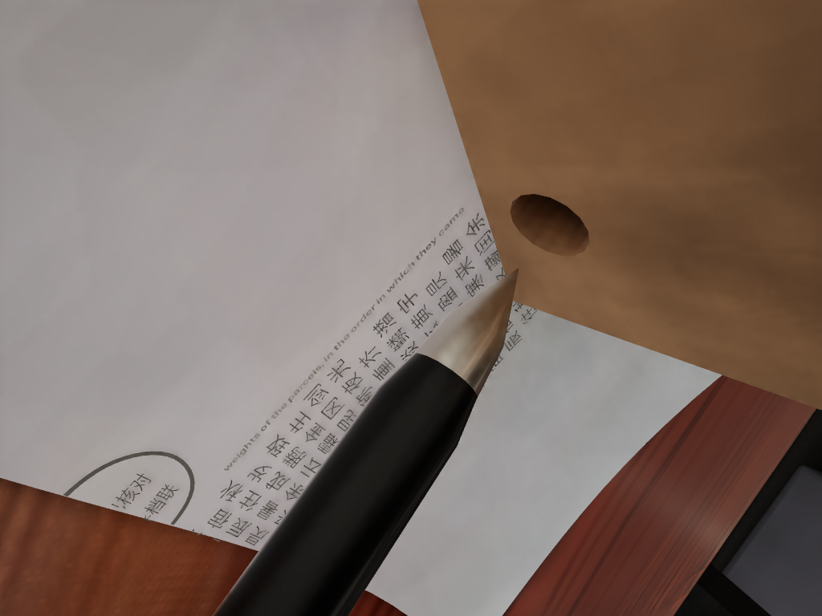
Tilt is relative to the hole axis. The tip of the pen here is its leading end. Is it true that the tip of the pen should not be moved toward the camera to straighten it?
Yes
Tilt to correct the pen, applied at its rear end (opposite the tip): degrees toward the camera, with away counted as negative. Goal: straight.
2°
